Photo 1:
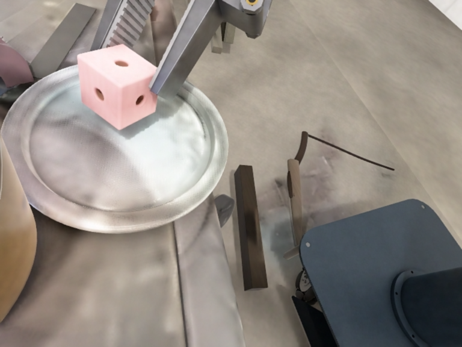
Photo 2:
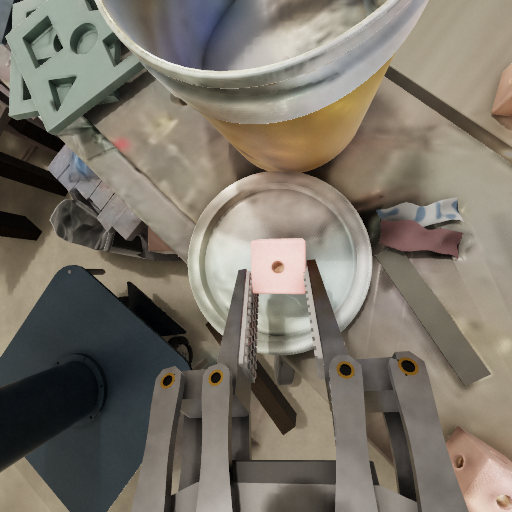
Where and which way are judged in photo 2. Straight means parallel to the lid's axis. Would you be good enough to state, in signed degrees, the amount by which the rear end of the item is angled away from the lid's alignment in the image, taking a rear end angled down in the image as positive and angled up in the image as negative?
+10°
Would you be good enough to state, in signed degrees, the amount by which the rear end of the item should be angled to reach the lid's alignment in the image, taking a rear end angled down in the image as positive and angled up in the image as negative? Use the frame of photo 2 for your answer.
-10°
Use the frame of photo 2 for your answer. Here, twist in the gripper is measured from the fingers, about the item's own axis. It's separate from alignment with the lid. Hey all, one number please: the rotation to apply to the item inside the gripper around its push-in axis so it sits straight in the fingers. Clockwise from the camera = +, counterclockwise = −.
-8°
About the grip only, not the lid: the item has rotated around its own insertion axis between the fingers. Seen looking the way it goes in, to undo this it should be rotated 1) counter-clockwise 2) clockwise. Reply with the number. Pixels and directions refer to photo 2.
1
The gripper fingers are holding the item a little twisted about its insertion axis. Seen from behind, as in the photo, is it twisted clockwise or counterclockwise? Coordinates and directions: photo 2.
Clockwise
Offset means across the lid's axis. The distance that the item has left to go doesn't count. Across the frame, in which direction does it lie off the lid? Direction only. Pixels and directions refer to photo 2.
right
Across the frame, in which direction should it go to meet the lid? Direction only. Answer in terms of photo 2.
left
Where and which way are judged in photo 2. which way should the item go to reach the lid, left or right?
left
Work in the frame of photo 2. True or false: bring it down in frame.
False
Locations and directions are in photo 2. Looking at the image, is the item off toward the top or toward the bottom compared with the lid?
It's off toward the bottom of the image.
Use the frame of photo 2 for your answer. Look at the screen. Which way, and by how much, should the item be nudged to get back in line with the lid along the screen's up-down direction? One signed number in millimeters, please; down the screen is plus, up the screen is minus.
-1 mm
